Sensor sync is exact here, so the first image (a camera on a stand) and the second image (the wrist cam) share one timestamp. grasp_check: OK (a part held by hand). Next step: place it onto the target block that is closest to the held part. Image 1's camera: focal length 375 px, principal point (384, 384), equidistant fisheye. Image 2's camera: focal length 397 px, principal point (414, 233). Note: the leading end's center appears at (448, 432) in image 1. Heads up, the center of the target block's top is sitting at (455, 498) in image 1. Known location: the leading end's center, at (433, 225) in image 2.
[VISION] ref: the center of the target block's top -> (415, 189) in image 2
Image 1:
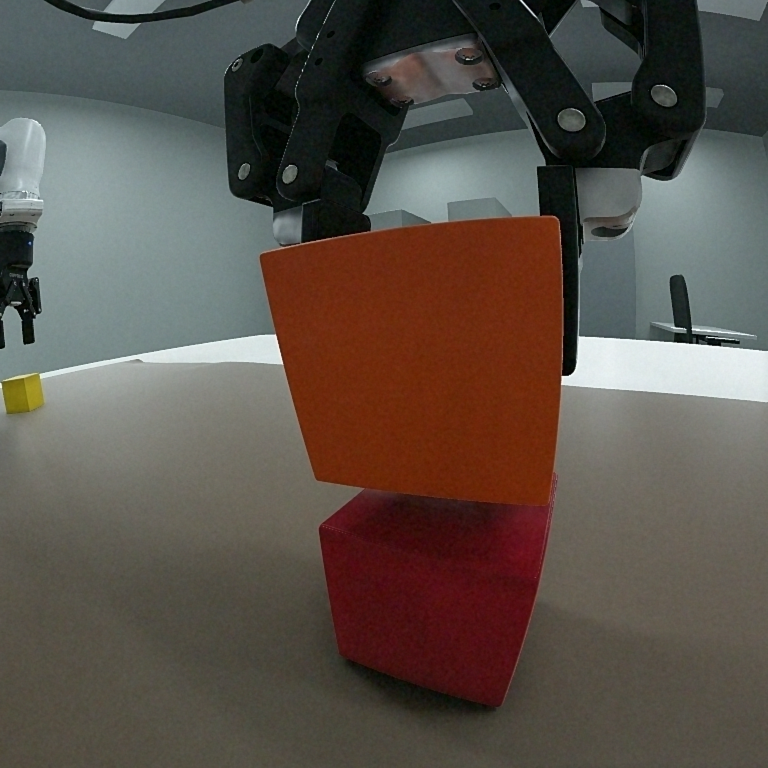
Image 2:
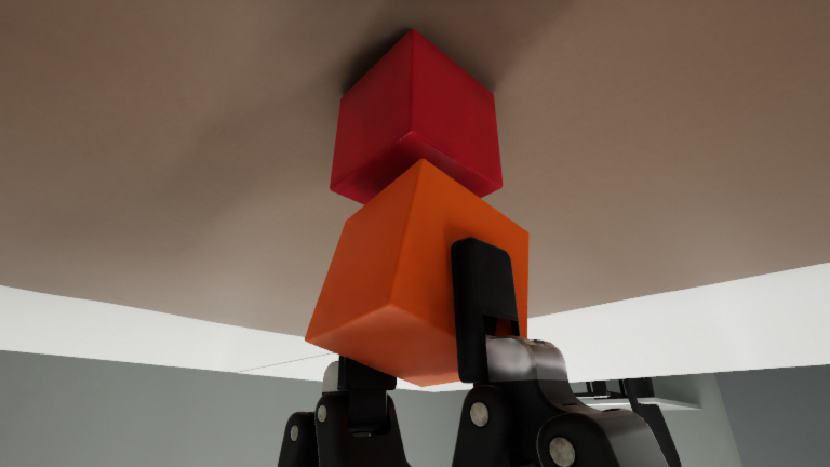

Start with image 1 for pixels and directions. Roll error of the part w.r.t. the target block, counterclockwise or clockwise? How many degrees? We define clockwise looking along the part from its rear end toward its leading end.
5.7 degrees counterclockwise
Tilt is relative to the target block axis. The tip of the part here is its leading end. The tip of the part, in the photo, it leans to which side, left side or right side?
right
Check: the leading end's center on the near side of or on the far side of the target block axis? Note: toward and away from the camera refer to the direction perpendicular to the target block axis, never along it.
Far side
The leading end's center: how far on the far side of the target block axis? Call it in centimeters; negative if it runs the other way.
0.6
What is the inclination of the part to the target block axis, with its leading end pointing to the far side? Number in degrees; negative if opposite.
12.6
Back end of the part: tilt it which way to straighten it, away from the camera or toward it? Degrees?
Away from the camera, 12.6°
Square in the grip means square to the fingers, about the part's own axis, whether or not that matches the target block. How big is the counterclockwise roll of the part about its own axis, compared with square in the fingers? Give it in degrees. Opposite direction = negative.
8.4
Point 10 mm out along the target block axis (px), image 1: (456, 461)
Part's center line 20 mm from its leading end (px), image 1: (442, 356)
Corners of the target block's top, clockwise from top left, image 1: (314, 525), (406, 450), (559, 469), (541, 579)
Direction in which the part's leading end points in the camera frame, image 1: [0.14, 0.91, 0.39]
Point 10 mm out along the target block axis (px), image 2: (415, 212)
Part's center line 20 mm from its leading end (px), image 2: (424, 272)
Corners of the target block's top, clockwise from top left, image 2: (327, 191), (410, 129), (505, 188), (418, 229)
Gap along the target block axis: 1.5 cm
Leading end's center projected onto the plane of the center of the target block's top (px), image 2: (432, 191)
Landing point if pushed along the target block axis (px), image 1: (447, 485)
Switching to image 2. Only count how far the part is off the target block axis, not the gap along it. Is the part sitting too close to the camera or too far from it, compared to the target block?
Too far
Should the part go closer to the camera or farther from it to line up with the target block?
Closer
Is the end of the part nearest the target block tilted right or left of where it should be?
right
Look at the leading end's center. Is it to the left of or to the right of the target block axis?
Right
